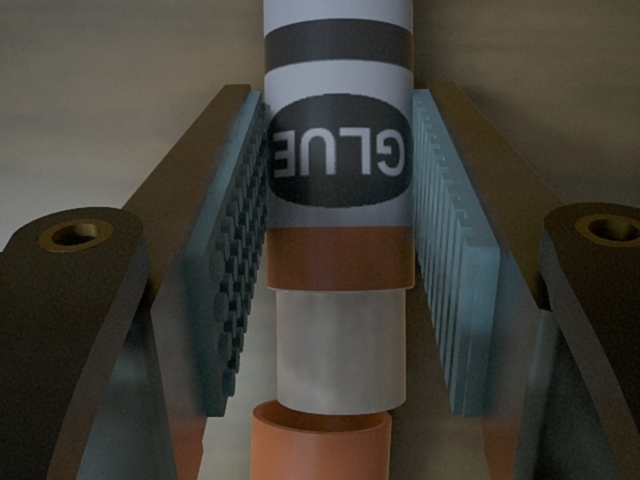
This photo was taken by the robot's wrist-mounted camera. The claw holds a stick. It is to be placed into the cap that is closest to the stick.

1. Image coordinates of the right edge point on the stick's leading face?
[405, 397]
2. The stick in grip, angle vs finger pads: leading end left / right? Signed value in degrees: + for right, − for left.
0
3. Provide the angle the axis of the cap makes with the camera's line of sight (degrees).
75°
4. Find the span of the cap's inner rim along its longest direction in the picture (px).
124 px
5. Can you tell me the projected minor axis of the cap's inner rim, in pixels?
32 px
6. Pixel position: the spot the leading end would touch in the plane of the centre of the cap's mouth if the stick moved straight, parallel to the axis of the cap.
[340, 423]
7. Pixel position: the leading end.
[341, 397]
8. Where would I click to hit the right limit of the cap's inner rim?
[384, 416]
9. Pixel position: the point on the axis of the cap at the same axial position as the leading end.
[323, 389]
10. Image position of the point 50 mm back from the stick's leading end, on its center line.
[338, 116]
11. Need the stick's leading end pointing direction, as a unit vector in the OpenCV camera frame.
[0.01, 1.00, 0.02]
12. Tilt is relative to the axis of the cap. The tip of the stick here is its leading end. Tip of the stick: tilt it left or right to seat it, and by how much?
Left by 3°
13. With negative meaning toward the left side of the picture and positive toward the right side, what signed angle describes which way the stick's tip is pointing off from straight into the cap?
+3°
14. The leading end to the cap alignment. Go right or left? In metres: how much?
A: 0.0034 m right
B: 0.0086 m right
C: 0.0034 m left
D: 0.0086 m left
C
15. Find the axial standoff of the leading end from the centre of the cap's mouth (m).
0.0046 m
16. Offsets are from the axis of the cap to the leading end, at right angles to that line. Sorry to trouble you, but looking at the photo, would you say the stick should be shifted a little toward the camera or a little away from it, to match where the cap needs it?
away
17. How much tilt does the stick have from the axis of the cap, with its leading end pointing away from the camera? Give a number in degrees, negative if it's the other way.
1
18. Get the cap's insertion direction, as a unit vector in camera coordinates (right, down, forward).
[-0.05, 1.00, 0.01]
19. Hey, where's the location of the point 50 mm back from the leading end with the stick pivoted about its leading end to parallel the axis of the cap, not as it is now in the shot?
[355, 117]
